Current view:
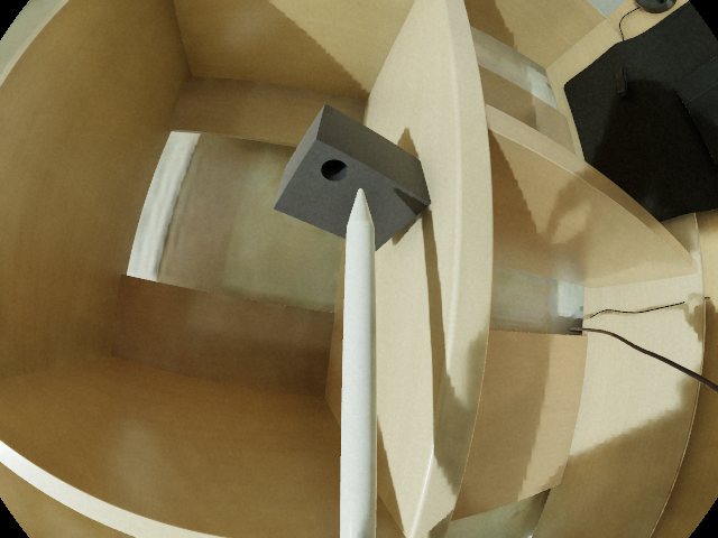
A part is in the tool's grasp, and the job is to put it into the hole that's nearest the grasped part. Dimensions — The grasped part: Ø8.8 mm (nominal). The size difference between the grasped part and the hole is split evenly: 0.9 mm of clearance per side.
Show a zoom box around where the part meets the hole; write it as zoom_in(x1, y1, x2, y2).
zoom_in(300, 120, 440, 260)
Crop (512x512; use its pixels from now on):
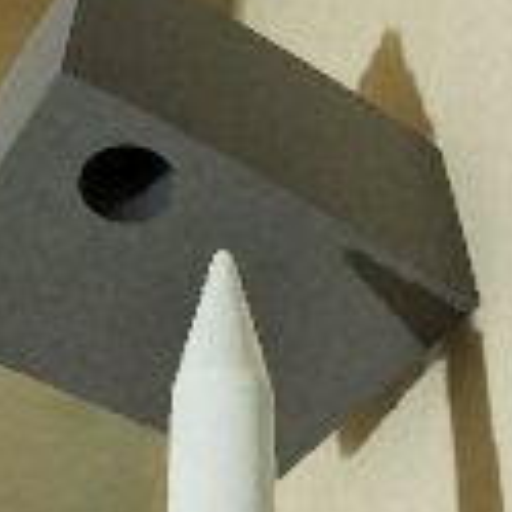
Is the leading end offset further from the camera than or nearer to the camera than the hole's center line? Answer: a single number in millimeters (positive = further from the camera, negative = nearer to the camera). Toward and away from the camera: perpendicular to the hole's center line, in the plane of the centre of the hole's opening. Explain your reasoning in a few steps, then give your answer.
Leading end at (223, 254), hole at (127, 185)
Gap along the axis ≈ 13.9 mm
Pushed straight in, it lands at (223, 173)
Its miss has a component of 16.9 px nearer to the camera
Scale that way ≈ 7.51 px/mm
Offset = 16.9 / 7.51 = 2.3 mm
Answer: -2.3
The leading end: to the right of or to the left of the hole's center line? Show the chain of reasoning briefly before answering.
Leading end at (223, 254), hole at (127, 185)
Gap along the axis ≈ 13.9 mm
Pushed straight in, it lands at (223, 173)
Its miss has a component of 94.8 px to the right
Scale that way ≈ 9.37 px/mm
Offset = 94.8 / 9.37 = 10.1 mm
Answer: right
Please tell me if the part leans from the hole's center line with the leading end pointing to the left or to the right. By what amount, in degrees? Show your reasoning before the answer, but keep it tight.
Leading end at (223, 254)
20 mm back along its center line: (222, 425)
If it were straight, that would be at (223, 405)
The difference has a component of 1.0 px to the right
At about 11.74 px/mm, that's 1.0 / 11.74 = 0.1 mm
Its rear end leans asin(0.1 / 20) = 0° that way
Answer: 0°
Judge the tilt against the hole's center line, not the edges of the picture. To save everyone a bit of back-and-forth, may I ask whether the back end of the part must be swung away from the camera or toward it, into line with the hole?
Toward
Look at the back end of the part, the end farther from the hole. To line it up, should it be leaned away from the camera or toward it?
Toward it
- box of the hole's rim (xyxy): [78, 144, 177, 223]
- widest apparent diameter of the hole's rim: 99 px
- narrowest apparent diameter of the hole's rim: 79 px
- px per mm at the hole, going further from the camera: 7.4
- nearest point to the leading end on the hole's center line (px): (118, 267)
